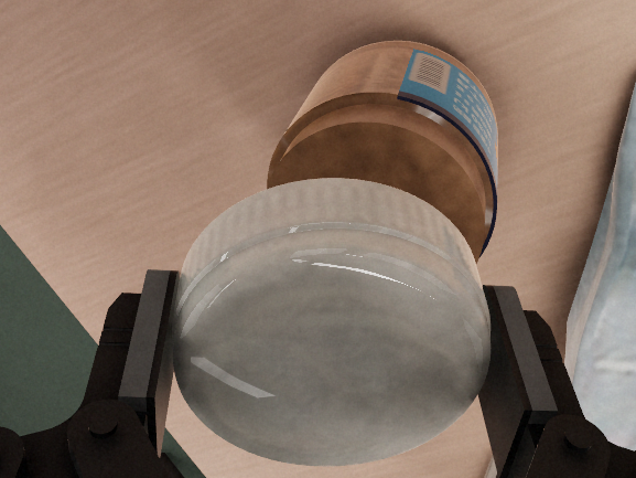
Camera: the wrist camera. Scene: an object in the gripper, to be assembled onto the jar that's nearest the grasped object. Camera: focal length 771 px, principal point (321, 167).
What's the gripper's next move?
Swing the object's back end 15° left and 6° closer to the camera, pivoting on its leading end. Move the object 5 mm right. Then push it straight on.
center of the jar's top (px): (371, 225)
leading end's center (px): (328, 296)
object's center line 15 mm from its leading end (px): (331, 345)
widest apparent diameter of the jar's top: 223 px
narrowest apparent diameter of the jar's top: 191 px
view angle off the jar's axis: 31°
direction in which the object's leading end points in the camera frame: [-0.03, -0.58, 0.82]
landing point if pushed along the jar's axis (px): (355, 218)
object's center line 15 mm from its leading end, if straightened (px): (315, 336)
